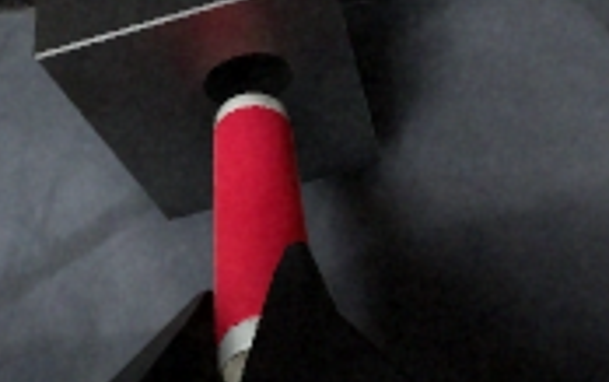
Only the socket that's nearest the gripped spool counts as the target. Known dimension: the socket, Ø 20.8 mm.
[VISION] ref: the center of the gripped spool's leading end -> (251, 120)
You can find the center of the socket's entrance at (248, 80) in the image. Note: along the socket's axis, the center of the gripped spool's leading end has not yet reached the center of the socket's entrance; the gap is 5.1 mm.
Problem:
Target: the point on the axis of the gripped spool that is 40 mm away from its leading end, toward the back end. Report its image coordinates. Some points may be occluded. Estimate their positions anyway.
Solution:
(263, 276)
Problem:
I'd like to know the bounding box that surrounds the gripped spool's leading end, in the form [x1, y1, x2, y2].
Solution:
[215, 91, 287, 147]
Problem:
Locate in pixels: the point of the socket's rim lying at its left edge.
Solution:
(203, 89)
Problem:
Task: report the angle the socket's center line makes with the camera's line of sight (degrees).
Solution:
57°
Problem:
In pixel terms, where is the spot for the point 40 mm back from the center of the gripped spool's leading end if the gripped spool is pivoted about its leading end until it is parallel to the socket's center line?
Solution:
(285, 304)
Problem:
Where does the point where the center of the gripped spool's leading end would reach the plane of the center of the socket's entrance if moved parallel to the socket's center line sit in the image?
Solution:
(248, 101)
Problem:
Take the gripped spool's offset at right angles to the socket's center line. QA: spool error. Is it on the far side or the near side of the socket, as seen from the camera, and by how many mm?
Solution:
Far side, 8.3 mm
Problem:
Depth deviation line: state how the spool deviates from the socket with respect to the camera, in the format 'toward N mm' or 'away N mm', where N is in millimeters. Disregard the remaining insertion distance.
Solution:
away 8.3 mm
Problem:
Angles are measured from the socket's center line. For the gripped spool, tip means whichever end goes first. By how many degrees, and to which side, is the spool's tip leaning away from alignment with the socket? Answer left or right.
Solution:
4 degrees, right
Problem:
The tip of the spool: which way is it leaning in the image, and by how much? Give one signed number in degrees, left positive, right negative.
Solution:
-4°
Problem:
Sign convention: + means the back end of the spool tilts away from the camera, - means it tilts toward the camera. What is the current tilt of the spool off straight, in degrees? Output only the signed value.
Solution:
-17
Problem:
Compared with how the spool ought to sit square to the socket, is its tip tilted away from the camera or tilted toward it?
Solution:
Away from the camera
